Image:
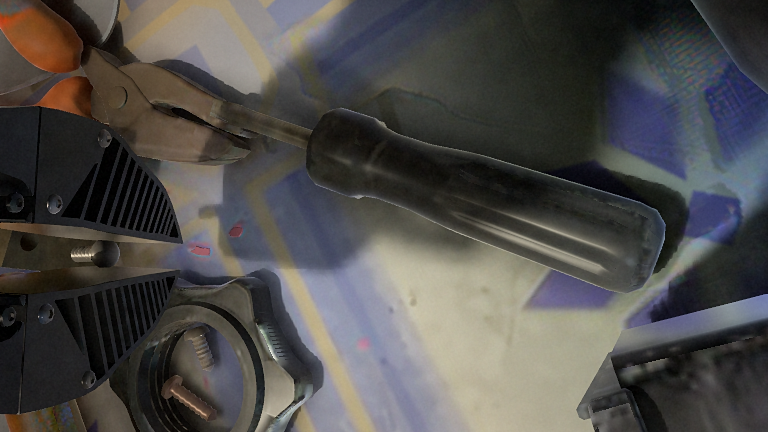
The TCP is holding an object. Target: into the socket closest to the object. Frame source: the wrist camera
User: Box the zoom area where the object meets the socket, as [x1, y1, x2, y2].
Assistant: [0, 150, 180, 330]
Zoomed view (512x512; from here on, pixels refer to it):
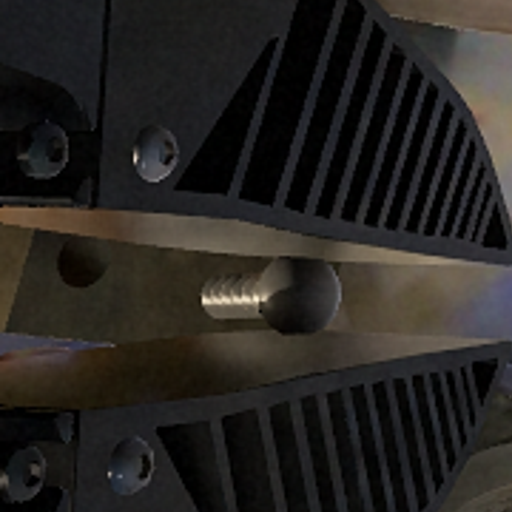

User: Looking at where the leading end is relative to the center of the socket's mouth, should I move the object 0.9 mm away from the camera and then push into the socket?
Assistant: No. Tilt the object's back end 11° down in the image and 12° away from the camera, pivoting on its leading end. Then make that move, and slide it straight in.

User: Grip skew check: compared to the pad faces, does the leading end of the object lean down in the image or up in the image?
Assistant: down
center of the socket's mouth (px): [84, 259]
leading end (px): [210, 296]
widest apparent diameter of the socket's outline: 62 px
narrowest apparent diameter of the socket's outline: 49 px
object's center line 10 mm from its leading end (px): [273, 295]
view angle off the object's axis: 34°
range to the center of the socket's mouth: 22.2 cm
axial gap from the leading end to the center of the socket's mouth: 19.2 mm
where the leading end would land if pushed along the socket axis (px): [77, 255]
